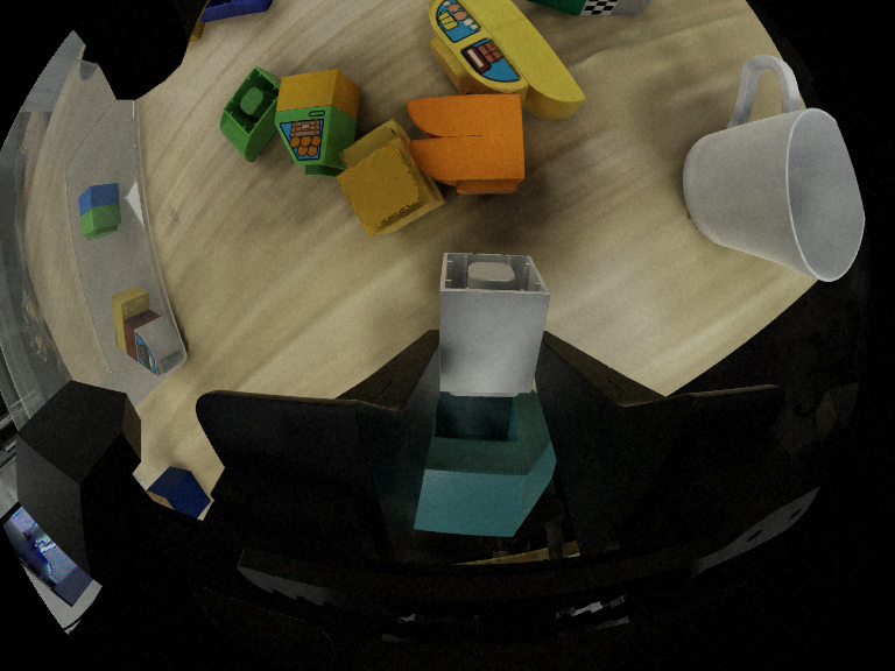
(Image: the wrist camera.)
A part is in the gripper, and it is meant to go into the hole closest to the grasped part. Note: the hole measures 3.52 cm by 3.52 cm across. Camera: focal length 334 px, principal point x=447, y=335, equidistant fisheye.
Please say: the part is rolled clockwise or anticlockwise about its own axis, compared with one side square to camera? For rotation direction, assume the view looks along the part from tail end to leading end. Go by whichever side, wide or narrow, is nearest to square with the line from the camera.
anticlockwise
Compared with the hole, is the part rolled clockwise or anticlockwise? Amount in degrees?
anticlockwise, 5°
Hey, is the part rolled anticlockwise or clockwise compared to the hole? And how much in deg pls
anticlockwise, 5°
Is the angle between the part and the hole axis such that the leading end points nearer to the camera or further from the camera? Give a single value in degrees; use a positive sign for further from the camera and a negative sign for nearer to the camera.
+12
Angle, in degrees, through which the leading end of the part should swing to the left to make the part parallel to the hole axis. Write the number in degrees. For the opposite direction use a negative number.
-1
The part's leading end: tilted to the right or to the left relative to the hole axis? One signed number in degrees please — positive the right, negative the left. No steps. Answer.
-1
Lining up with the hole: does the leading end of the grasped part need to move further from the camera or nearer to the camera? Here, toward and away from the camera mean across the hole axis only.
nearer
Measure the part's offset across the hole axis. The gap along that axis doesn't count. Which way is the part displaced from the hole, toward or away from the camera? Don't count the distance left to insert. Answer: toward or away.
away
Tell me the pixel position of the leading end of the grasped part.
x=482, y=373
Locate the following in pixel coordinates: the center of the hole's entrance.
x=472, y=412
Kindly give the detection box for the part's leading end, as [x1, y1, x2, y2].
[447, 352, 520, 397]
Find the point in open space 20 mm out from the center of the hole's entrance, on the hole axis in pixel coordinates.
x=474, y=368
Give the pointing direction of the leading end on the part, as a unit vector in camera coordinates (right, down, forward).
[-0.01, 0.83, 0.56]
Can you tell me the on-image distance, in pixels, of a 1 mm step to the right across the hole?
2.5
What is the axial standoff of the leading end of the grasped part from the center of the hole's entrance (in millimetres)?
16 mm
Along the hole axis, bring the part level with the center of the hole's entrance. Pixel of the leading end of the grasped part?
x=480, y=407
